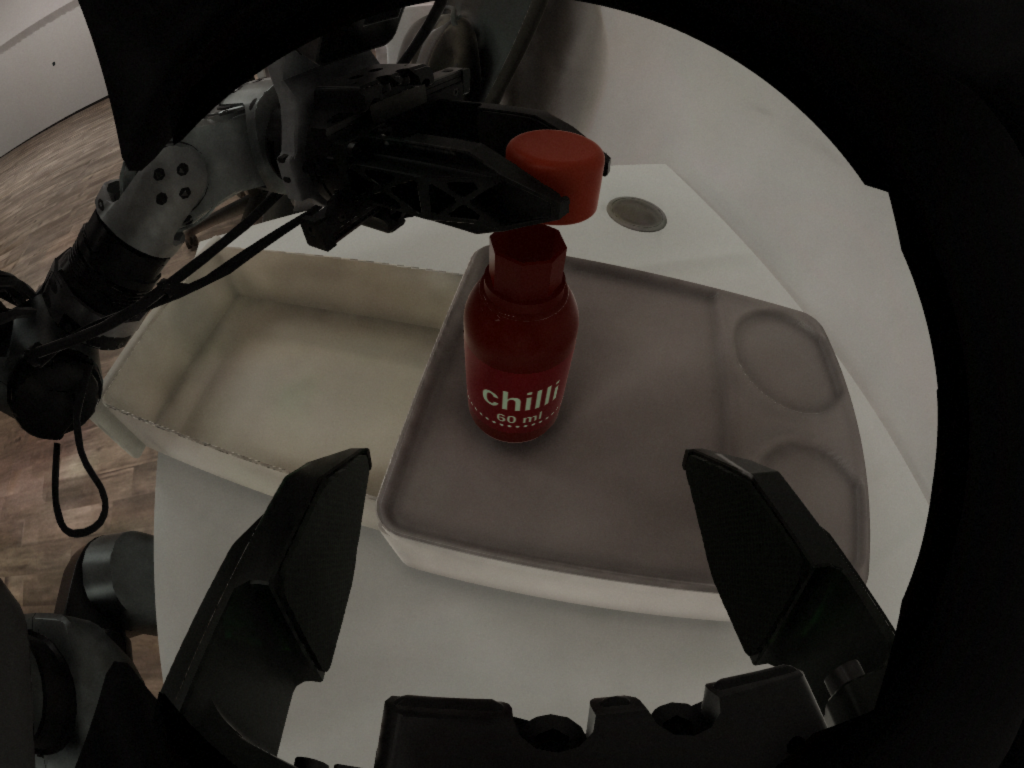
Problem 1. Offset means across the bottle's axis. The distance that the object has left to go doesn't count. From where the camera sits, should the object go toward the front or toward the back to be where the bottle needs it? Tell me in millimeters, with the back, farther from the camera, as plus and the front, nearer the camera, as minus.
-12 mm
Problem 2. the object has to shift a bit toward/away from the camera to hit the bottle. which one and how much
toward, 12 mm
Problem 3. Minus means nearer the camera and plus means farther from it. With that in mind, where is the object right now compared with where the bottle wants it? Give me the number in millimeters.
+12 mm
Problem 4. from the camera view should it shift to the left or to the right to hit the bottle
to the left
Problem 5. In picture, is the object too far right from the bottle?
Yes
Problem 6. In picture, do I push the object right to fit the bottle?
No
